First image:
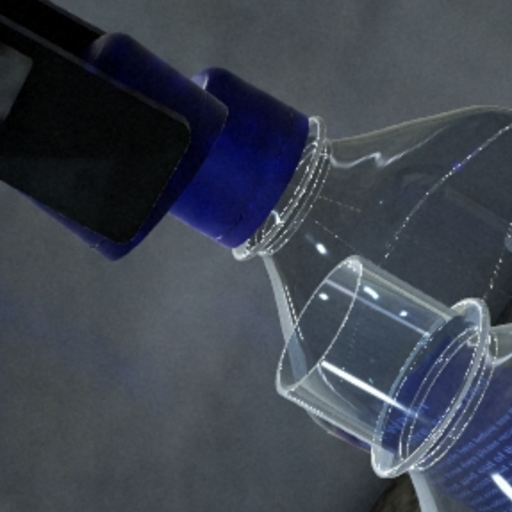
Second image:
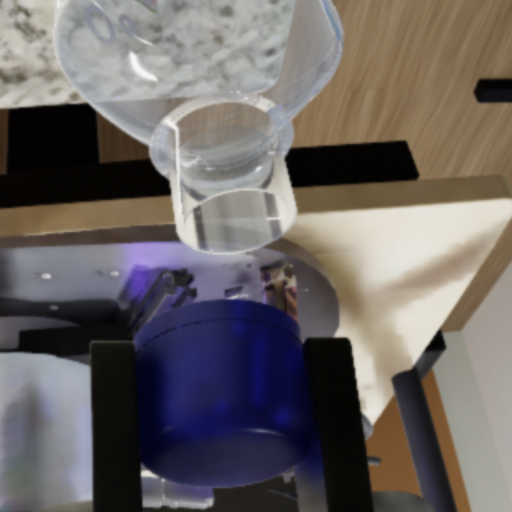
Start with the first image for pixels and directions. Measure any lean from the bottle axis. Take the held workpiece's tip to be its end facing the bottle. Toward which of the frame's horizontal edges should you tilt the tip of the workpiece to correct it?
Toward the top edge
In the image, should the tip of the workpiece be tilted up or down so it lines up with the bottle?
up
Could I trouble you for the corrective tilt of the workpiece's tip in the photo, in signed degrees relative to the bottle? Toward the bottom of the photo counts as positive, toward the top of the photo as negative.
-7°
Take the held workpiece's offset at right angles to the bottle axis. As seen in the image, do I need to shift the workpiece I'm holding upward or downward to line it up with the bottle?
downward
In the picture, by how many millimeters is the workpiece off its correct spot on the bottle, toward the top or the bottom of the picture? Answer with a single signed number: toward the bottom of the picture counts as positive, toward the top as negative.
-7.4 mm
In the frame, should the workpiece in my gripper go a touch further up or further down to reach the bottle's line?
down
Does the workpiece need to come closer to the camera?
Yes.
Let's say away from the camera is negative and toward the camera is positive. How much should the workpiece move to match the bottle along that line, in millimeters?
+8.0 mm
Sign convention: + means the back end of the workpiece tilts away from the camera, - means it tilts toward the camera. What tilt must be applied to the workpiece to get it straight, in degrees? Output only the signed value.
-3
